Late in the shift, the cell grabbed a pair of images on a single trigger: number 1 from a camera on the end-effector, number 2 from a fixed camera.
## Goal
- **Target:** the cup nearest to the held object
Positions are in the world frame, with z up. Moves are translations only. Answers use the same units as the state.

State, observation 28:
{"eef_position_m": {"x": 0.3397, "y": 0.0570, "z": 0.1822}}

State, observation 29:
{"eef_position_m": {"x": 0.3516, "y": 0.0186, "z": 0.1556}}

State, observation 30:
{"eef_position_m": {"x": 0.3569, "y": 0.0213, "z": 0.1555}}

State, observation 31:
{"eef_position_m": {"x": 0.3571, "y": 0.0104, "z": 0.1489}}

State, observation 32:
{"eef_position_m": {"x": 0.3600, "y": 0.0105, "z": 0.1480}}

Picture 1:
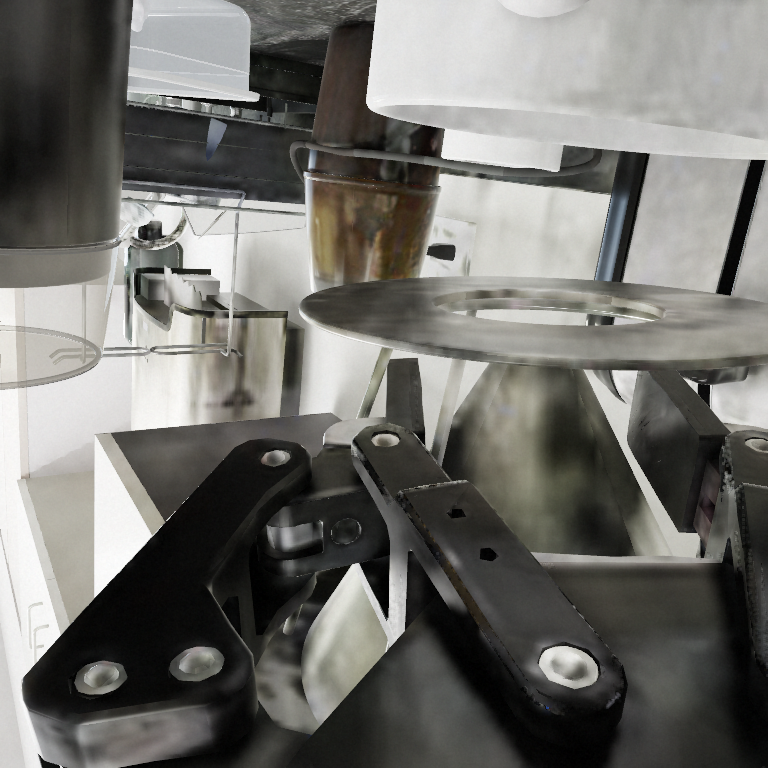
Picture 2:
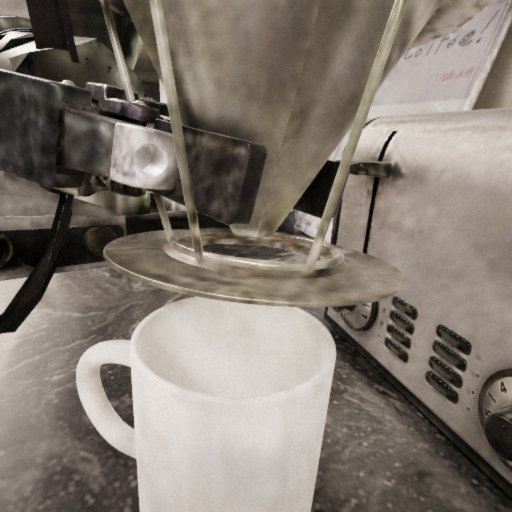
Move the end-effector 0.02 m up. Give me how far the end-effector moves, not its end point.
{"x": 0.0000, "y": 0.0000, "z": 0.0200}
